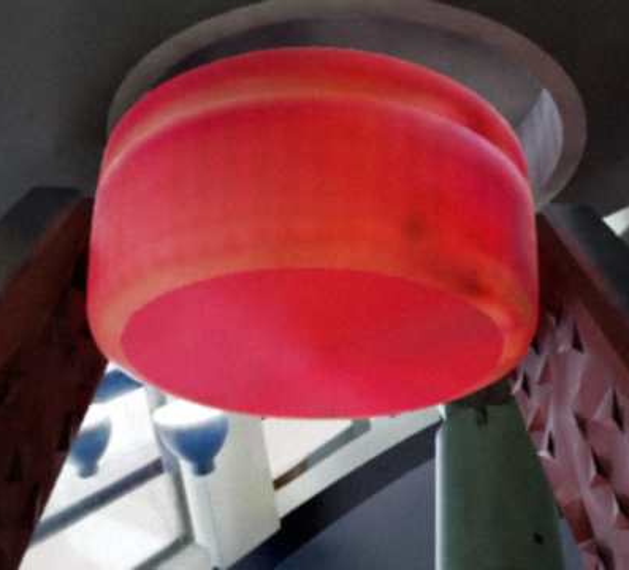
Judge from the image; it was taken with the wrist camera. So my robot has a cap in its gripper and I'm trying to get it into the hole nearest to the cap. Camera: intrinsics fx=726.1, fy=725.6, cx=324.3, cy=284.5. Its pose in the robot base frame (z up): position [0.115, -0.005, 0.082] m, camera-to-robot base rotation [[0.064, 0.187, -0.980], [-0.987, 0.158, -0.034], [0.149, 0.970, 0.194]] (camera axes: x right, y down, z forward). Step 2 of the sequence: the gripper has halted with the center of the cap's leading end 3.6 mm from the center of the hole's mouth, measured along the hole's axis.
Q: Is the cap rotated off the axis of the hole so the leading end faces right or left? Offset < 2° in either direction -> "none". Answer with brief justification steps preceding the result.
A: Leading end at [315, 200]
10 mm back along its center line: [313, 288]
If it were straight, that would be at [313, 291]
The difference has a component of 0.3 px right
At about 10.62 px/mm, that's 0.3 / 10.62 = 0.0 mm
Its rear end leans asin(0.0 / 10) = 0° that way
Final answer: none
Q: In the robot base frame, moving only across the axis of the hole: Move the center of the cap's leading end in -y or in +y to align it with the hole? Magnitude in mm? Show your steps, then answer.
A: Move right ≈ 2.9 mm, along [0.07, -0.99, 0.16]
Move away from the camera ≈ 0.0 mm, along [-0.82, 0.03, 0.57]
y: 2.9 × -0.99 + 0.0 × 0.03 = -2.9 mm
Final answer: 2.9 mm -y
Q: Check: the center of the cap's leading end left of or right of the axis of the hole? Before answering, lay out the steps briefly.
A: Leading end at [315, 200], hole at [344, 169]
Gap along the axis ≈ 3.6 mm
Pushed straight in, it lands at [315, 169]
Its miss has a component of 28.6 px left
Scale that way ≈ 9.78 px/mm
Offset = 28.6 / 9.78 = 2.9 mm
Final answer: left
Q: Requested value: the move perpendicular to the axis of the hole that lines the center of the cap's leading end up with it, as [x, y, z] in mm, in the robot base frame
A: [0.2, -2.9, 0.5]
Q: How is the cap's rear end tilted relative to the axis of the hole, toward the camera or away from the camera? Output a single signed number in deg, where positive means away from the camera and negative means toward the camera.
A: -5
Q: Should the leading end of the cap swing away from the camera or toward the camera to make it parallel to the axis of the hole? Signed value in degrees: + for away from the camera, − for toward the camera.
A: -5
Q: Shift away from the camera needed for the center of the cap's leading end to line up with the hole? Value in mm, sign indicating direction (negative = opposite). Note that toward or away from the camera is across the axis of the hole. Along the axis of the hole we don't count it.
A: 0.0
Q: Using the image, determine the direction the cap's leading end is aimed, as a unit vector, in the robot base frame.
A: [-0.63, -0.16, -0.76]
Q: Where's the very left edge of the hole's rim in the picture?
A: [135, 167]
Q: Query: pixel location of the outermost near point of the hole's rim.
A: [351, 14]
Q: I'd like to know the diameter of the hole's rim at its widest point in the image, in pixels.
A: 433
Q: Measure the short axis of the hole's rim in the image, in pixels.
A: 244
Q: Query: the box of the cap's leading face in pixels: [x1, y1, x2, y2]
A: [104, 43, 525, 294]
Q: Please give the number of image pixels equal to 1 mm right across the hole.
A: 9.8
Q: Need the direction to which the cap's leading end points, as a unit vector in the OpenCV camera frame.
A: [0.01, -0.88, 0.47]
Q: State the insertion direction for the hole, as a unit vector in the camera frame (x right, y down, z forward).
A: [0.01, -0.92, 0.40]
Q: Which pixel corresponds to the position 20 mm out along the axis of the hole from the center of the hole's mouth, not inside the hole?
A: [344, 356]
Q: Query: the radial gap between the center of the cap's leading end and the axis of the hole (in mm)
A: 2.9
